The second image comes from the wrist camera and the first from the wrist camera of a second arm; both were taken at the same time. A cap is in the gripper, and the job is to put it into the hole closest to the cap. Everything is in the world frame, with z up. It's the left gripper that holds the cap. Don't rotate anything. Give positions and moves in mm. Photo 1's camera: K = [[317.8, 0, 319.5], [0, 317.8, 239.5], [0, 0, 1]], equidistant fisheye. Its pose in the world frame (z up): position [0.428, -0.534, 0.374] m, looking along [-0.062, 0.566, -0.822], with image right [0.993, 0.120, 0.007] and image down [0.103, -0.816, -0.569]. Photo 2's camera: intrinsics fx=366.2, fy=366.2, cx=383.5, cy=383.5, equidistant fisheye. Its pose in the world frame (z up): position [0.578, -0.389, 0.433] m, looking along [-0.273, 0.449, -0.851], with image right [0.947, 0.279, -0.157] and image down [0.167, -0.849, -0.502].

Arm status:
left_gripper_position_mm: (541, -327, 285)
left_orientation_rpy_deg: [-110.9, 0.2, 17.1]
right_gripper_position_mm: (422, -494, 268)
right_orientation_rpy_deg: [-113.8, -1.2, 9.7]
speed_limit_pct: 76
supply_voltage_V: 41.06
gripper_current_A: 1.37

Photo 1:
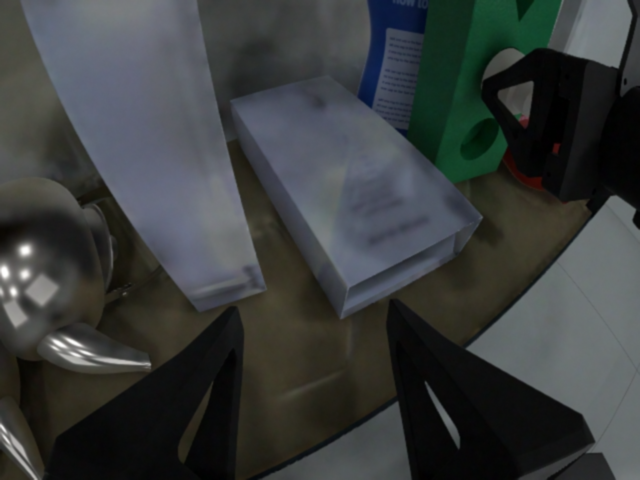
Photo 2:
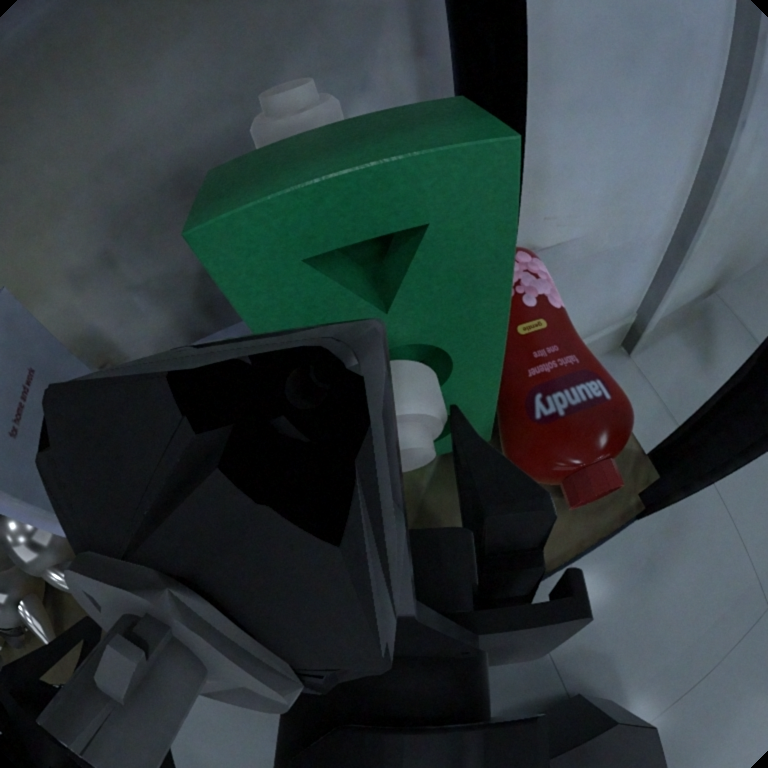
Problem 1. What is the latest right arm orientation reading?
[-113.8, -1.2, 9.7]
